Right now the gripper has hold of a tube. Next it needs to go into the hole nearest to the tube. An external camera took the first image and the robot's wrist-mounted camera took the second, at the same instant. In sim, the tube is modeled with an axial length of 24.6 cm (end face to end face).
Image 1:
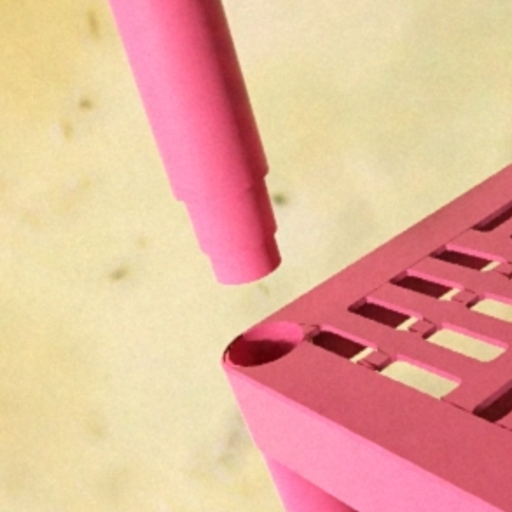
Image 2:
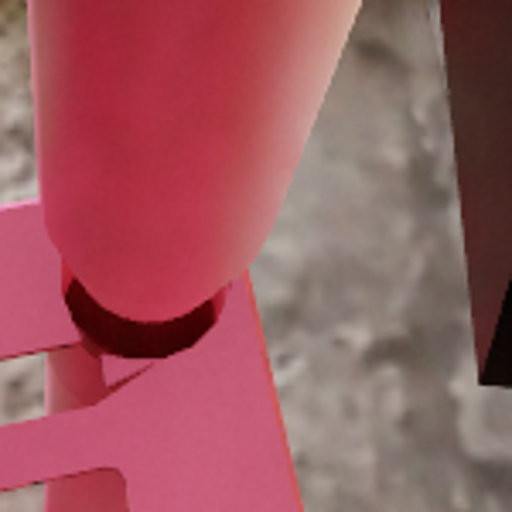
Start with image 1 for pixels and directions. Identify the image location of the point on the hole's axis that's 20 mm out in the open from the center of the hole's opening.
[241, 281]
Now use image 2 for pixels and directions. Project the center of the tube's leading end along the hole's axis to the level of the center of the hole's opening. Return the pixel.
[141, 297]
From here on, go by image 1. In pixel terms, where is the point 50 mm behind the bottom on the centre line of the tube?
[190, 81]
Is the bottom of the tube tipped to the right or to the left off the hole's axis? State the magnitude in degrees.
Left, 3.1°
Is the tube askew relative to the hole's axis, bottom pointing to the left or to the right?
Left
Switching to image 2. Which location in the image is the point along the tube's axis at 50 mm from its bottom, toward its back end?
[172, 109]
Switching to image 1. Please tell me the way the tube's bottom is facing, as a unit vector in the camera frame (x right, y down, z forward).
[0.23, 0.85, 0.47]
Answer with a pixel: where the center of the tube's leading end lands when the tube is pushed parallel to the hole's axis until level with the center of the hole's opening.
[275, 340]
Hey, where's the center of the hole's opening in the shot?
[265, 344]
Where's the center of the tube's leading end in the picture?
[248, 268]
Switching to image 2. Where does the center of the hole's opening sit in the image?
[145, 276]
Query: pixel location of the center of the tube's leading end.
[150, 244]
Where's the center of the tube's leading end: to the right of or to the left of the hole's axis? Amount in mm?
Left, 0.1 mm
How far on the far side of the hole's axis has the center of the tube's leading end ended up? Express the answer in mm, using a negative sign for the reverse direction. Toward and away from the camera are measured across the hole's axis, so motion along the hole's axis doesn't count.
-2.8
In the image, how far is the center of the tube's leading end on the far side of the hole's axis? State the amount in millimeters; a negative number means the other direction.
-2.8
